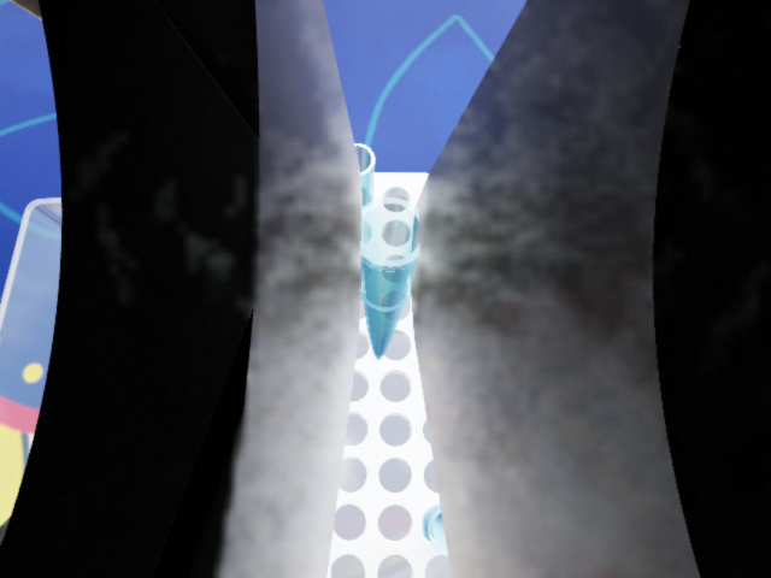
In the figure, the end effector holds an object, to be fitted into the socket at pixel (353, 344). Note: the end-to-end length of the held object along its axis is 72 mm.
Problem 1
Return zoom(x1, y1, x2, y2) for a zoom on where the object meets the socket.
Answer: zoom(290, 310, 440, 460)
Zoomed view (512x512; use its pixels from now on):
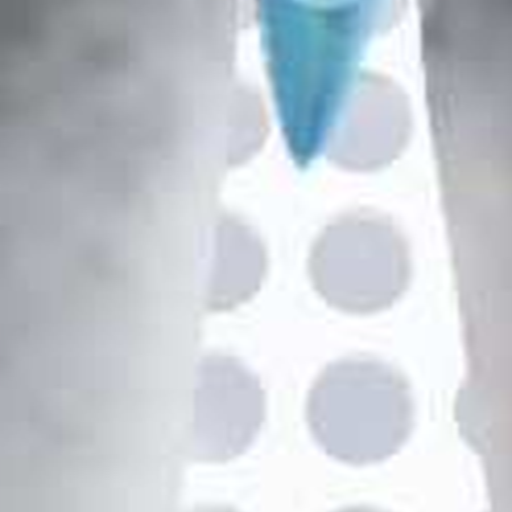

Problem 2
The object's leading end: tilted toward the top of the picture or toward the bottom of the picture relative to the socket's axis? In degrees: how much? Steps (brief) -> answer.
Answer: Leading end at [302, 164]
30 mm back along its center line: [312, 50]
If it were straight, that would be at [302, 50]
The difference has a component of 0.6 px toward the top of the picture
At about 16.76 px/mm, that's 0.6 / 16.76 = 0.0 mm
Its rear end leans asin(0.0 / 30) = 0° that way
Final answer: 0 degrees

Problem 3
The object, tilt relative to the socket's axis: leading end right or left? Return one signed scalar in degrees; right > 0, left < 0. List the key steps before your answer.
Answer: Leading end at [302, 164]
30 mm back along its center line: [312, 50]
If it were straight, that would be at [302, 50]
The difference has a component of 10.1 px right
At about 17.54 px/mm, that's 10.1 / 17.54 = 0.6 mm
Its rear end leans asin(0.6 / 30) = 1° that way, so its leading end points left
Final answer: -1

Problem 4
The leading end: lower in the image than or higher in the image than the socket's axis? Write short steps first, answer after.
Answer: Leading end at [302, 164], socket at [217, 119]
Gap along the axis ≈ 2.8 mm
Pushed straight in, it lands at [302, 172]
Its miss has a component of 52.7 px toward the bottom of the picture
Scale that way ≈ 13.18 px/mm
Offset = 52.7 / 13.18 = 4.0 mm
Final answer: lower

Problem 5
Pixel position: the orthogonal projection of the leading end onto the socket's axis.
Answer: [216, 110]
